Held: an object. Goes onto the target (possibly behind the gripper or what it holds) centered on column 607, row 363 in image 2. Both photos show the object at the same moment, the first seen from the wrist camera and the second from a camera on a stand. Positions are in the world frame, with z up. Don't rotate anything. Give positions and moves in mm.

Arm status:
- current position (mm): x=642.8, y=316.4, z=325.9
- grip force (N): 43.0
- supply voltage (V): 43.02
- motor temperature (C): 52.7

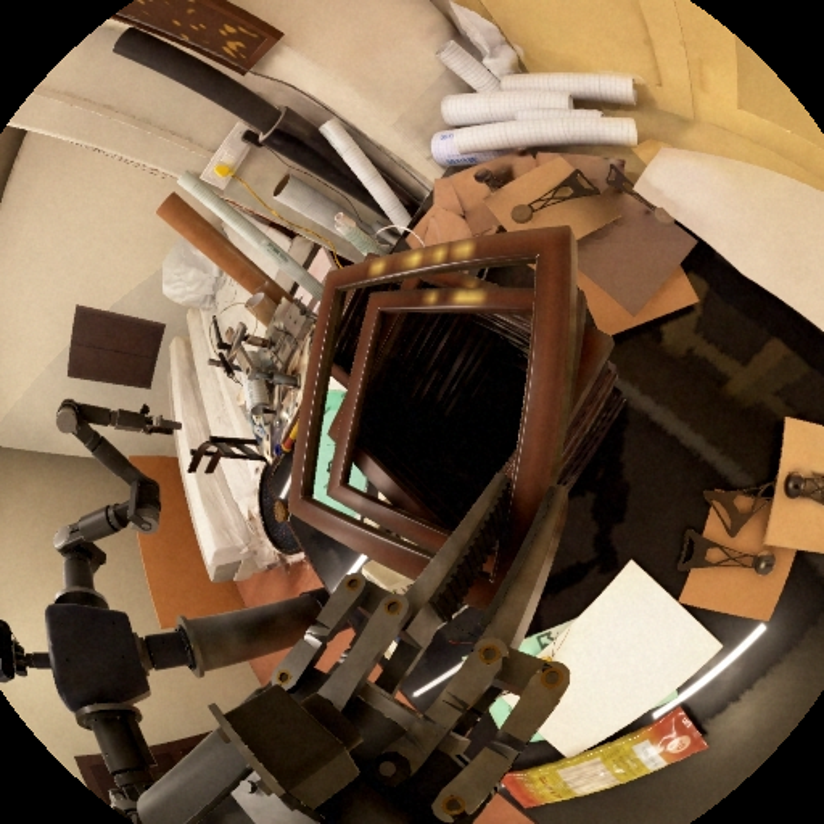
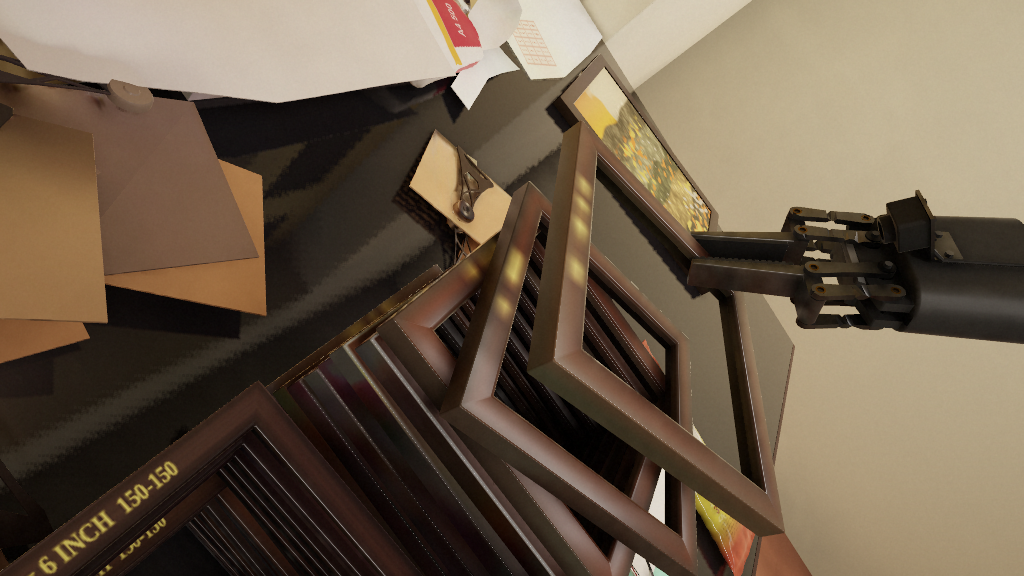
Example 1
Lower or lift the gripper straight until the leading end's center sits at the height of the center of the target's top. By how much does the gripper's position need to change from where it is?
x=0.0, y=0.0, z=-36.1
